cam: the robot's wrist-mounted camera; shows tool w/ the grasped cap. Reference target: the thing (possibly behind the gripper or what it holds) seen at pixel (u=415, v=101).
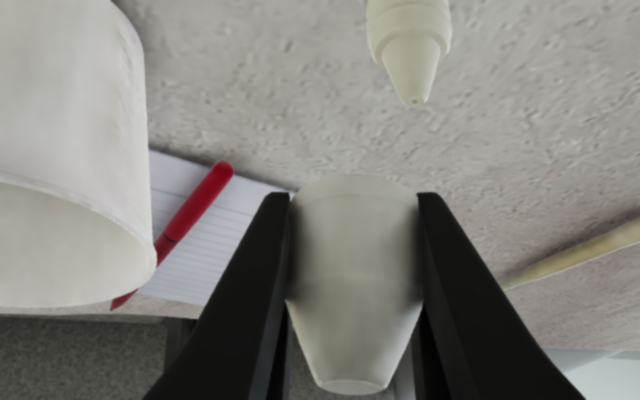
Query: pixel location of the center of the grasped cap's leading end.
[355, 209]
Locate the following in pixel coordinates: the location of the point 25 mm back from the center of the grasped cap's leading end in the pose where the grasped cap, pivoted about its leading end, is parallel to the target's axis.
[366, 384]
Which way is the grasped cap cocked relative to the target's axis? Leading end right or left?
right
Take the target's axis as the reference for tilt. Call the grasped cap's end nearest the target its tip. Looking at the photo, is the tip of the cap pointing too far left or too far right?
It's pointing too far right.
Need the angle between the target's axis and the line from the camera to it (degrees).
54°
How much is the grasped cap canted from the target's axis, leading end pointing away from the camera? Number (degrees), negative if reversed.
4
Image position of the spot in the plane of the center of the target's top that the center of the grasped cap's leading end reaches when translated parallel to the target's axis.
[350, 122]
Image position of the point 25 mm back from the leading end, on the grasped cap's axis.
[351, 381]
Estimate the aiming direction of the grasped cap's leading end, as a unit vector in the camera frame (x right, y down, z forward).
[0.05, -0.85, 0.52]
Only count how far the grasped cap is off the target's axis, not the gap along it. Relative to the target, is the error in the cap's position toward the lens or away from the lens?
Away from the lens
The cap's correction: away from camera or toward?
Toward the camera.
